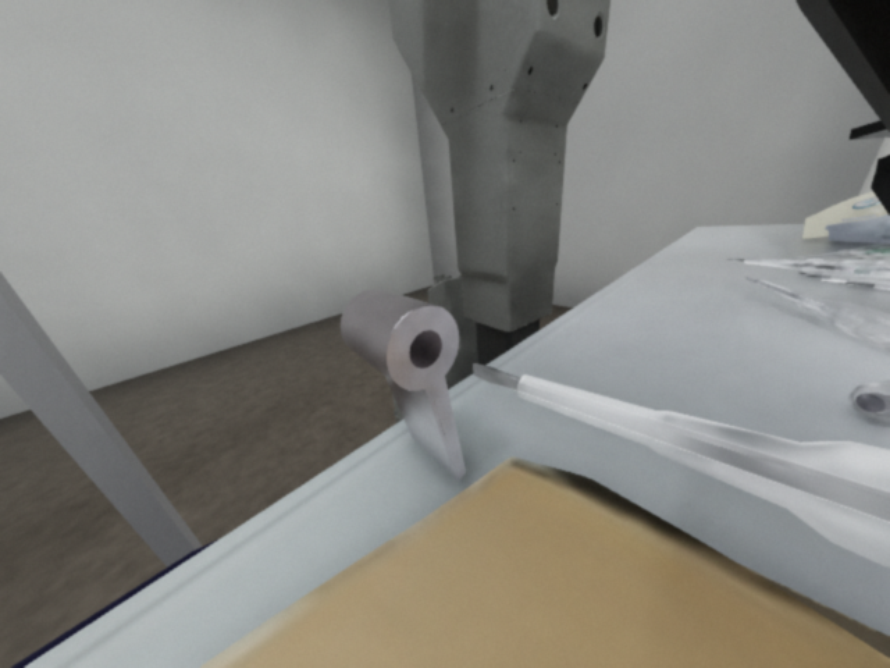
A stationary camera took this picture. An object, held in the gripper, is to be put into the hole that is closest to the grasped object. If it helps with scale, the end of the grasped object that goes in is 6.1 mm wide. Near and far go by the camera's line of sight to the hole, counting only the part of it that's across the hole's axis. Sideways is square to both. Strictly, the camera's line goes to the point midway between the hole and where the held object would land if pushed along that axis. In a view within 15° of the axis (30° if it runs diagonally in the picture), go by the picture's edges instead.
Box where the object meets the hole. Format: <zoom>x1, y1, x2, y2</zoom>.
<zoom>340, 280, 570, 510</zoom>
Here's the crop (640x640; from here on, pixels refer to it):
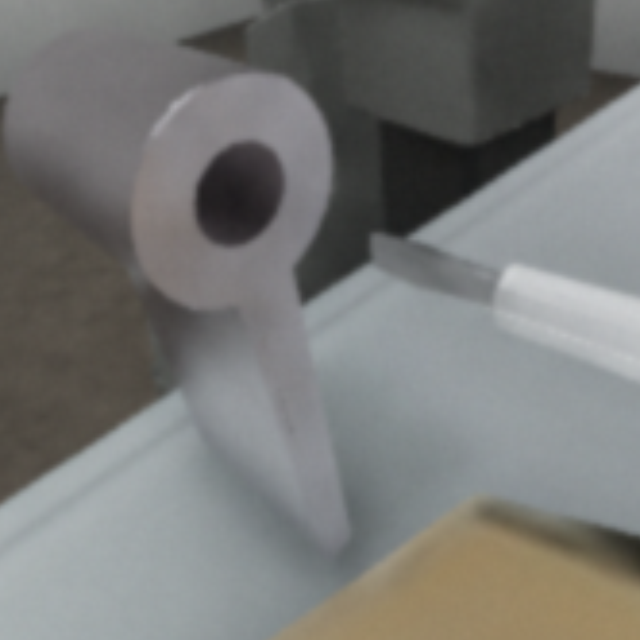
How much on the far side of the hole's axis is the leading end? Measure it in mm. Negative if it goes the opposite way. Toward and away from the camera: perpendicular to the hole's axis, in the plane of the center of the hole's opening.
9
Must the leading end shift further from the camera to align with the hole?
No
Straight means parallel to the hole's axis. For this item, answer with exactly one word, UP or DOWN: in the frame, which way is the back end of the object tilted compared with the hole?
UP
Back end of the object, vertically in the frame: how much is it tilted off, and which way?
6°, up
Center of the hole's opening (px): (241, 194)
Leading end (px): (374, 250)
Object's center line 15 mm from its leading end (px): (495, 291)
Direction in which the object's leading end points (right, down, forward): [-0.65, -0.14, 0.75]
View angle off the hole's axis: 41°
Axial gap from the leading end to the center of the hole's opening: 13 mm
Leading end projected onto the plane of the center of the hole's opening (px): (295, 211)
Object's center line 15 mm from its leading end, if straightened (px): (492, 309)
